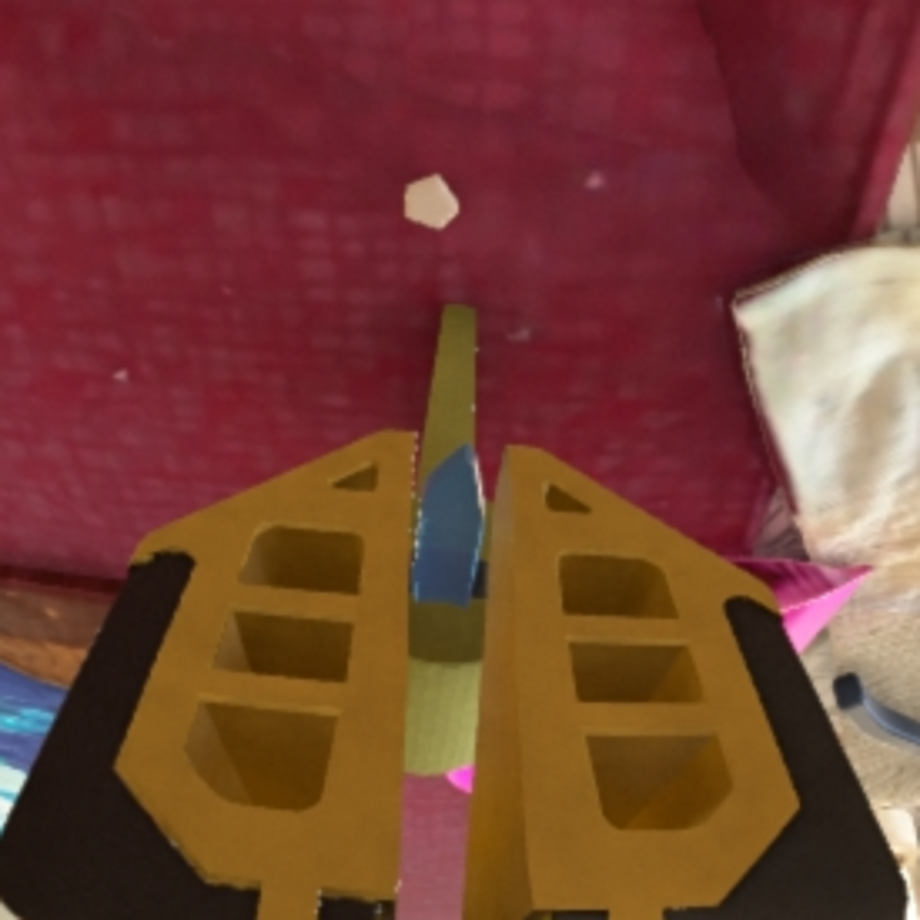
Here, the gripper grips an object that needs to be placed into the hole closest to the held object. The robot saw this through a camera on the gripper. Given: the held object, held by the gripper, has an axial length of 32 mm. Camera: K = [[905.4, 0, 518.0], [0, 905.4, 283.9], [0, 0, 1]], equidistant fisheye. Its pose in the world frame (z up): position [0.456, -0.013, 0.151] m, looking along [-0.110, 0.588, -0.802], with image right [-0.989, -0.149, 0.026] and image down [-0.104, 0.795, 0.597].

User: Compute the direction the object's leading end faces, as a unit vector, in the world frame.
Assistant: [-0.01, 1.00, -0.03]
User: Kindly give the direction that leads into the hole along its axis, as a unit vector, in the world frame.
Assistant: [0.00, 1.00, 0.00]
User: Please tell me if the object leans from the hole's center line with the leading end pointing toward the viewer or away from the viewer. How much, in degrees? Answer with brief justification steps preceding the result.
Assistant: Leading end at (441, 596)
30 mm back along its center line: (459, 463)
If it were straight, that would be at (463, 458)
The difference has a component of 4.9 px toward the viewer
At about 6.18 px/mm, that's 4.9 / 6.18 = 0.8 mm
Its back end leans asin(0.8 / 30) = 2° that way, so its leading end points away from the viewer
Answer: away, 2°
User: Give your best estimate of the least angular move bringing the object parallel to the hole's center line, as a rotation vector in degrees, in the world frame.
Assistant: [1, 0, -1]
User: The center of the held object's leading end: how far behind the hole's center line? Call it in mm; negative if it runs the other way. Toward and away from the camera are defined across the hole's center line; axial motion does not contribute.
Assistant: -9.3
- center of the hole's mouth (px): (443, 570)
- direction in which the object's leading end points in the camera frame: [-0.13, 0.78, 0.61]
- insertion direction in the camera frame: [-0.15, 0.80, 0.59]
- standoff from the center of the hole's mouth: 6.7 mm
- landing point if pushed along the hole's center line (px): (437, 620)
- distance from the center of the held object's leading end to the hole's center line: 9.3 mm
